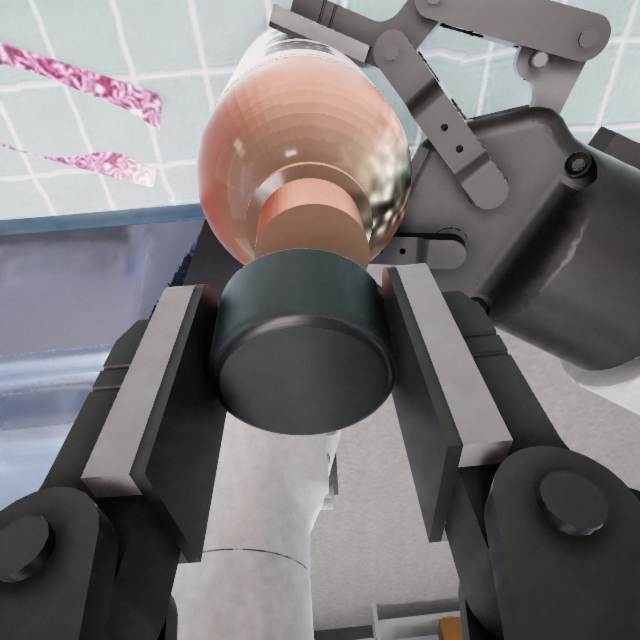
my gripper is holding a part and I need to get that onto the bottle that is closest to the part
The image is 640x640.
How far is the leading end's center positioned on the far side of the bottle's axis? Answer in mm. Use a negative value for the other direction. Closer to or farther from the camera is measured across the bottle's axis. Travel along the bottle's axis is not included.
2
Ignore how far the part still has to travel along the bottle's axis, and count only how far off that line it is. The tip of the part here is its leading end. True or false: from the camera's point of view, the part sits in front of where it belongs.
False
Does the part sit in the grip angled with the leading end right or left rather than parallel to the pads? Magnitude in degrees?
Right, 1 degree
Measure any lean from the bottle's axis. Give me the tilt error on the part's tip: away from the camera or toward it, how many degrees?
Toward the camera, 3°
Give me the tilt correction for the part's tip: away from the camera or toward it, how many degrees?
Away from the camera, 3°
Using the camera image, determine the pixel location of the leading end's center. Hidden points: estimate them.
(302, 317)
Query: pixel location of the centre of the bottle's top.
(312, 258)
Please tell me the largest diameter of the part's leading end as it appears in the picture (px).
166 px
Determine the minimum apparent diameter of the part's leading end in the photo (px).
124 px
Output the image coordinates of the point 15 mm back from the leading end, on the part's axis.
(303, 380)
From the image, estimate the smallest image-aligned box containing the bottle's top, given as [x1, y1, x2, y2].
[254, 203, 369, 304]
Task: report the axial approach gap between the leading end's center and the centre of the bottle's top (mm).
18 mm
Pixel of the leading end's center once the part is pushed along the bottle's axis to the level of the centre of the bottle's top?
(300, 266)
